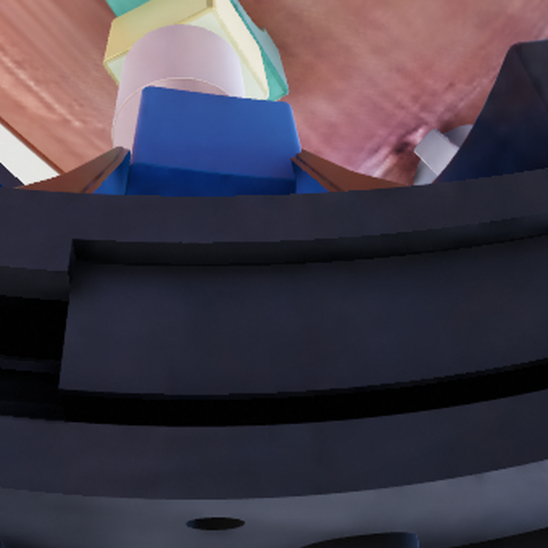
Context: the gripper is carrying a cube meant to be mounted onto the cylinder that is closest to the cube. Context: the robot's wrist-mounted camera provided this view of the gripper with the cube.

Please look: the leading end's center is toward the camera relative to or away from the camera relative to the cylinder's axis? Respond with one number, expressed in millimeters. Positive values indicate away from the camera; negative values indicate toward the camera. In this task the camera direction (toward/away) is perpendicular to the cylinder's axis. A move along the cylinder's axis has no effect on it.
-0.4

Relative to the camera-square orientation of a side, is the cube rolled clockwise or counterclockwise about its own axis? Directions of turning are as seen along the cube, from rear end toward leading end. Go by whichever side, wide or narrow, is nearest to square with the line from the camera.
clockwise

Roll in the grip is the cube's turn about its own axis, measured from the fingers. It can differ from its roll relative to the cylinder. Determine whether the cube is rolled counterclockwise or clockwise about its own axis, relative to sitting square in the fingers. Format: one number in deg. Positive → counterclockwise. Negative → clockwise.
-9
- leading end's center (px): (206, 155)
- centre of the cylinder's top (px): (181, 137)
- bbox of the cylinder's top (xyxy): [111, 77, 250, 192]
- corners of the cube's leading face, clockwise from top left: (142, 83), (292, 101), (265, 218), (123, 201)
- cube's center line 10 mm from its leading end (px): (207, 181)
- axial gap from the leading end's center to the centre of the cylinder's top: 8.1 mm
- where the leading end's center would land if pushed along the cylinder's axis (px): (205, 135)
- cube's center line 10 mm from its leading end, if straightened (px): (207, 181)
